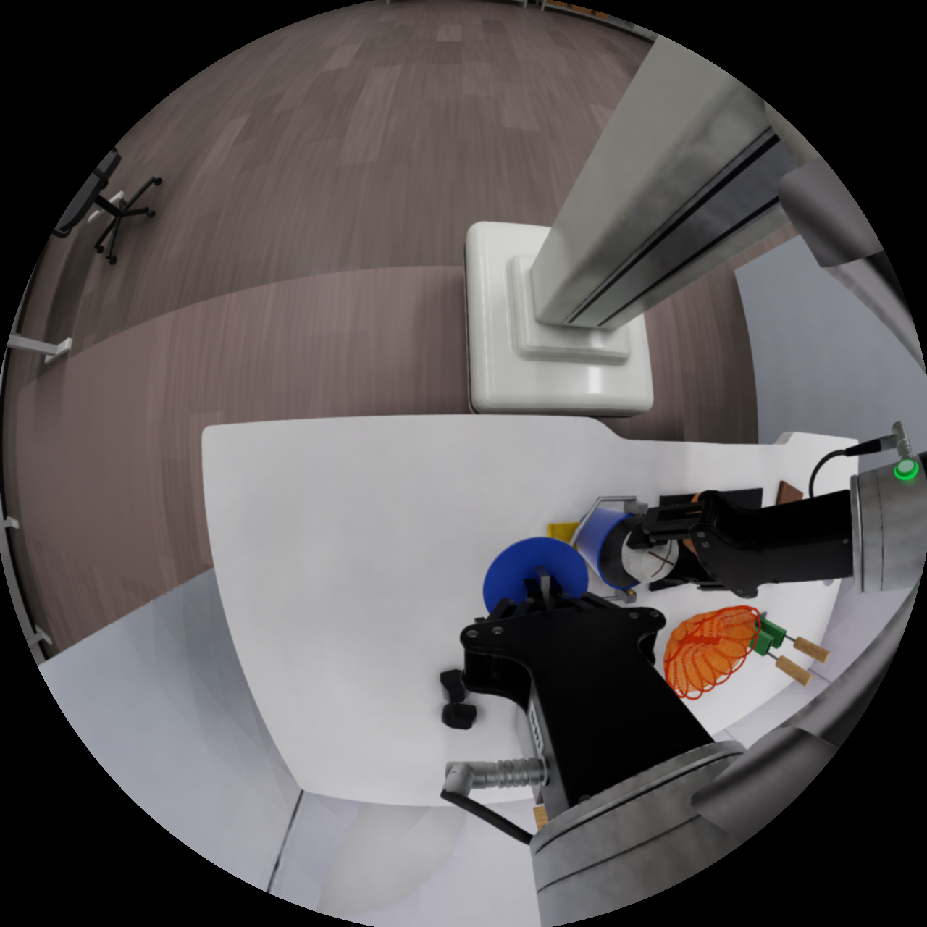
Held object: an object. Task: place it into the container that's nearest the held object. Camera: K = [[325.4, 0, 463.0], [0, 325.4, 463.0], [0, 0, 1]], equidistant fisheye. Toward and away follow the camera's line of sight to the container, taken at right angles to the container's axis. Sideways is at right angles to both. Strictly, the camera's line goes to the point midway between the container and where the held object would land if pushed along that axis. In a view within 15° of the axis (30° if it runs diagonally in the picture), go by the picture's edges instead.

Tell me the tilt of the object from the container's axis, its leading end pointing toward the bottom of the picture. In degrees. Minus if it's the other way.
-1
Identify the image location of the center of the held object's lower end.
(640, 546)
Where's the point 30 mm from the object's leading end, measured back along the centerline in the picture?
(662, 558)
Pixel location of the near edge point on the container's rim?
(605, 538)
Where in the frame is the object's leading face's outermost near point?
(624, 538)
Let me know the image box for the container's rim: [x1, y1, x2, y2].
[599, 515, 660, 587]
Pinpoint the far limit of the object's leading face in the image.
(655, 554)
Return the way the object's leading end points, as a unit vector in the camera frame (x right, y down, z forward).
[-0.06, -0.07, 1.00]
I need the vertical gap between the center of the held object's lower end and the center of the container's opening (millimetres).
9.6 mm
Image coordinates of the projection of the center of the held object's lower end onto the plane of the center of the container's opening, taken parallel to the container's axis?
(634, 543)
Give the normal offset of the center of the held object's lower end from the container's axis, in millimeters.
7.8 mm
